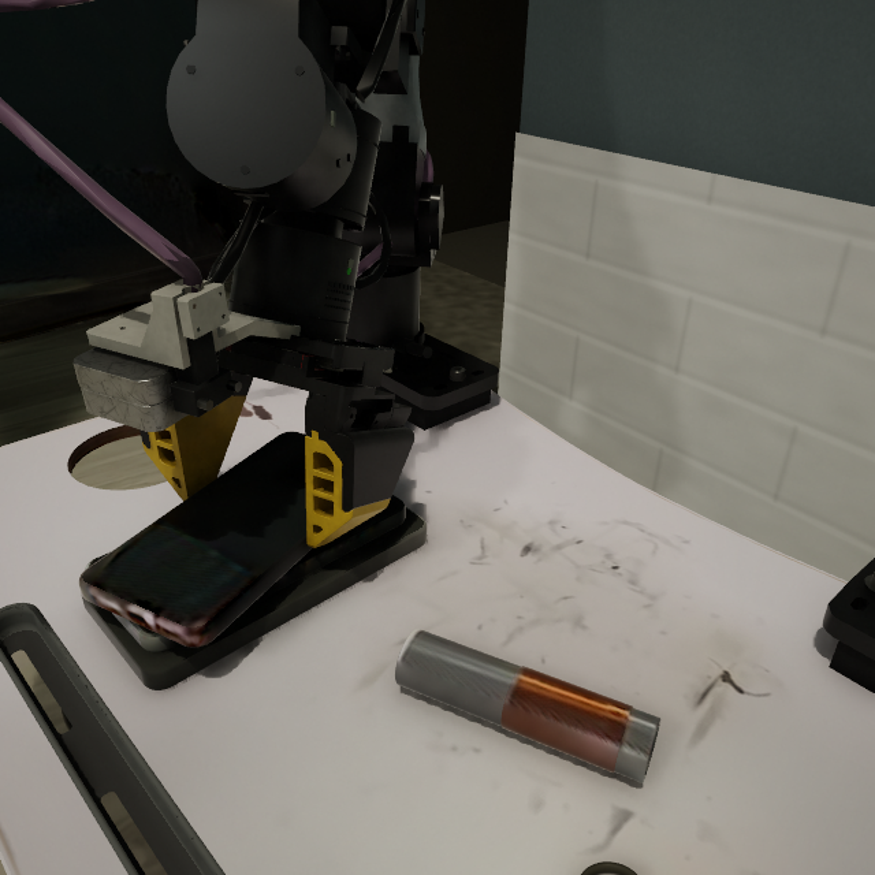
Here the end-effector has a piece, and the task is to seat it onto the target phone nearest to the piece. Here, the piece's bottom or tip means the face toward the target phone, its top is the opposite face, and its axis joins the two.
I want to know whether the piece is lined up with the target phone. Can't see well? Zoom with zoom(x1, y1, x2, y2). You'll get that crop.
zoom(0, 270, 510, 780)
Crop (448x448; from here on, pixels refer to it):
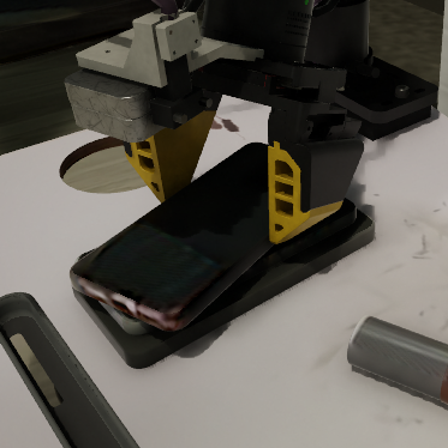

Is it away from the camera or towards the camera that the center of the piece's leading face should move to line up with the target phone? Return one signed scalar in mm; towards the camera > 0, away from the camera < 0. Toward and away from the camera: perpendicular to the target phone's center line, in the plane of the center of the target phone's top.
0

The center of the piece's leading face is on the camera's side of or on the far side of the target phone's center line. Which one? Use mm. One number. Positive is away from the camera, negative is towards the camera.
0

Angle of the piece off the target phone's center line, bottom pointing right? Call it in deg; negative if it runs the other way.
0

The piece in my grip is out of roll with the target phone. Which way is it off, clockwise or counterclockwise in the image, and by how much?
Counterclockwise, by 19°.

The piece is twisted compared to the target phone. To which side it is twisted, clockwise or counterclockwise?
Counterclockwise

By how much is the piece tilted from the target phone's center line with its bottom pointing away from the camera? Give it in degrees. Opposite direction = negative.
-1

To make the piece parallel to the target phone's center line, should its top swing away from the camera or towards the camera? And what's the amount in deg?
1° towards
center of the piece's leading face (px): (221, 226)
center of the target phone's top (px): (223, 231)
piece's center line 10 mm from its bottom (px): (220, 212)
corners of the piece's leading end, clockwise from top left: (63, 287), (253, 151), (346, 179), (176, 337)
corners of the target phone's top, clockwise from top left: (68, 258), (291, 161), (361, 206), (128, 328)
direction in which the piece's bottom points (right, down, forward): [-0.02, 0.87, 0.49]
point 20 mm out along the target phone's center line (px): (220, 202)
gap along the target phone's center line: 3 mm
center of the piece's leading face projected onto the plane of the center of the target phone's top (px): (222, 231)
